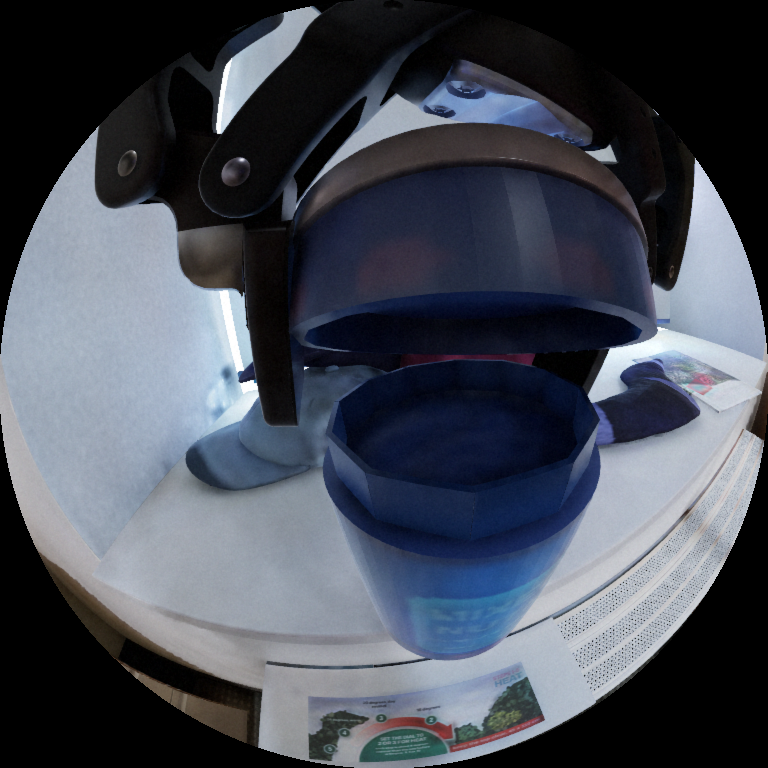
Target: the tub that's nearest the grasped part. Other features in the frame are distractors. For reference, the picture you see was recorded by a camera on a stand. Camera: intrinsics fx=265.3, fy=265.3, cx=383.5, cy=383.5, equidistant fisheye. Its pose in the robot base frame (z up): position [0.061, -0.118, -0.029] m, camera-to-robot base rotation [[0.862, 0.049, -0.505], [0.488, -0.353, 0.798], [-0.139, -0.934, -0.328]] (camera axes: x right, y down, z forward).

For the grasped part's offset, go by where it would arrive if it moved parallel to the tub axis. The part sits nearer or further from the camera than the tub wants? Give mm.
Nearer, 4.6 mm.
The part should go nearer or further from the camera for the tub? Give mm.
Further, 4.6 mm.
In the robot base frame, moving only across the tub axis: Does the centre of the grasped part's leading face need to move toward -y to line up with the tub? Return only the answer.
no
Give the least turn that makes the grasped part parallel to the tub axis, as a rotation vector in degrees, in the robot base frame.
[18, 2, 0]
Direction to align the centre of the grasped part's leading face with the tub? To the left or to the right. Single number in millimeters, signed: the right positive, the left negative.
-2.8
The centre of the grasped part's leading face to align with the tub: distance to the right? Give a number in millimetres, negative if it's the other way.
-2.8
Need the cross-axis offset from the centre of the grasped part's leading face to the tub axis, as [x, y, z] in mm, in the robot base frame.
[-3.8, 3.9, 0.0]
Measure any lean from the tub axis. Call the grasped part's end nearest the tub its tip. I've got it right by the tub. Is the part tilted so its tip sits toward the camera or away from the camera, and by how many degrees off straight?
Tip toward the camera, 18°
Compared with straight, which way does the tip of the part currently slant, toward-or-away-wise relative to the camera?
Toward the camera
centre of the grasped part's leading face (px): (473, 343)
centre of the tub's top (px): (462, 394)
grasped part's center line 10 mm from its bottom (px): (470, 297)
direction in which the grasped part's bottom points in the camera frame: [0.01, 1.00, 0.04]
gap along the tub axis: 13.6 mm
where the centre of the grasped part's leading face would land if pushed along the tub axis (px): (474, 402)
